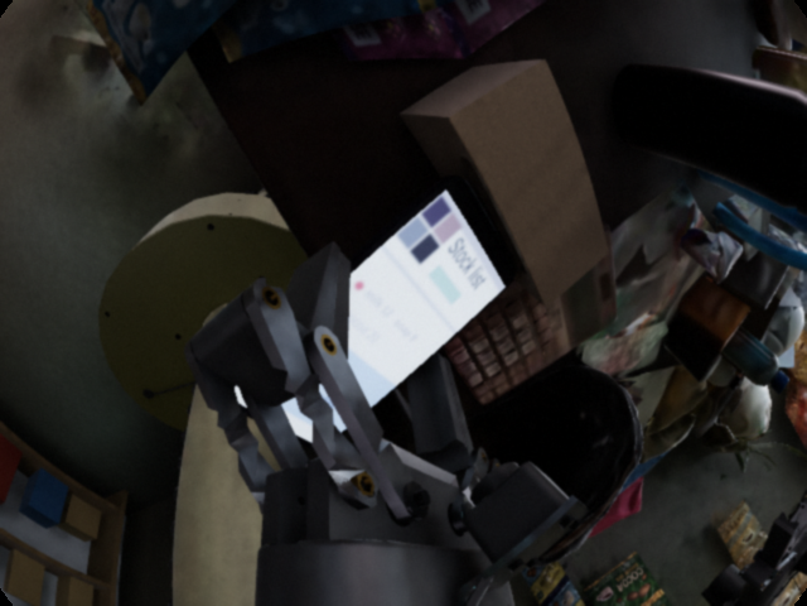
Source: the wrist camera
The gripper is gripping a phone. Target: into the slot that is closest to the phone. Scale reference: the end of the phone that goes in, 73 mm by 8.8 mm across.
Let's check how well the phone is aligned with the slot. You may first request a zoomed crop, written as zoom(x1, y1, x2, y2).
zoom(250, 0, 660, 410)
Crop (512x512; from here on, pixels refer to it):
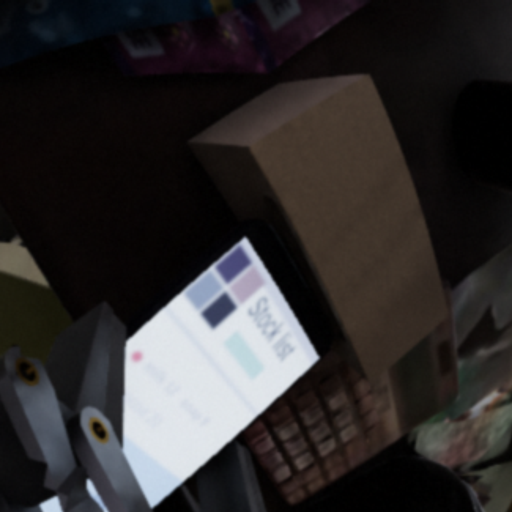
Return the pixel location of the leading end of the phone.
(301, 281)
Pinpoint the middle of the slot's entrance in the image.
(310, 275)
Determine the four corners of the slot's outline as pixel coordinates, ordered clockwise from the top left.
(258, 193), (272, 197), (348, 345), (335, 334)
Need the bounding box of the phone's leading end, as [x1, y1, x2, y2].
[260, 216, 334, 337]
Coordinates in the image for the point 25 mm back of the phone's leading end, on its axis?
(257, 322)
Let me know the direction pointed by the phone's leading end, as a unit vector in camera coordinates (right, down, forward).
[0.74, -0.67, -0.01]
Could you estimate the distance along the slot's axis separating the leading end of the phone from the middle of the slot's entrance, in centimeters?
0.2
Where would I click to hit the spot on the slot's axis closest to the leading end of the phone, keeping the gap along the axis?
(305, 278)
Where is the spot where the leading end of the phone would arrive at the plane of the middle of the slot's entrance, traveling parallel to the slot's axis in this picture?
(305, 278)
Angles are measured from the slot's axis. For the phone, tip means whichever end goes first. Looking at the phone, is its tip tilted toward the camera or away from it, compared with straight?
away
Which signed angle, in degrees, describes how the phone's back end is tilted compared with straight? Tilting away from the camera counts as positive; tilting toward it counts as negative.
-5°
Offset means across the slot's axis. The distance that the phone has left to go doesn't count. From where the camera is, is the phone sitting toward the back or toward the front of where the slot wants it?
back
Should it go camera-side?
Yes.
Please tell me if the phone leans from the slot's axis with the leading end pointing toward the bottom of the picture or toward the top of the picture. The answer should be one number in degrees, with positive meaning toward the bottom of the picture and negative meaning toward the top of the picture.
-4
